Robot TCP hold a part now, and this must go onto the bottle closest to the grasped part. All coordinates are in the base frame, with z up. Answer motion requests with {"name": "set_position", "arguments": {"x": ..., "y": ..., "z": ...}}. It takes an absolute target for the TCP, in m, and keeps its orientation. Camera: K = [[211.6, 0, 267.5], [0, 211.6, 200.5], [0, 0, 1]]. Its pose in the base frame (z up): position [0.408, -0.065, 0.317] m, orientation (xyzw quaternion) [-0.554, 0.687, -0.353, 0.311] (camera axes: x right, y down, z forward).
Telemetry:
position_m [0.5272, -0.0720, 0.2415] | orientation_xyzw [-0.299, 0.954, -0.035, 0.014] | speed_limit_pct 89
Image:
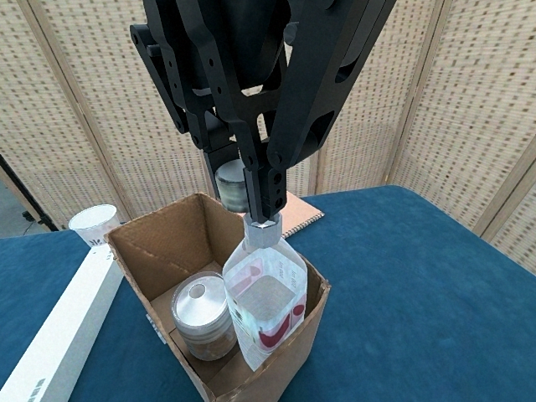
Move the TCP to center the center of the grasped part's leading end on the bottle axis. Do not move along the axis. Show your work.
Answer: Now at [0.5272, -0.0720, 0.2415]
Move by [-0.0071, -0.0094, 0.0000]
x: 0.5272 - 0.0071 = 0.5201
y: -0.0720 - 0.0094 = -0.0814
z: 0.2415 + 0.0000 = 0.2415
Answer: {"name": "set_position", "arguments": {"x": 0.5201, "y": -0.0814, "z": 0.2415}}
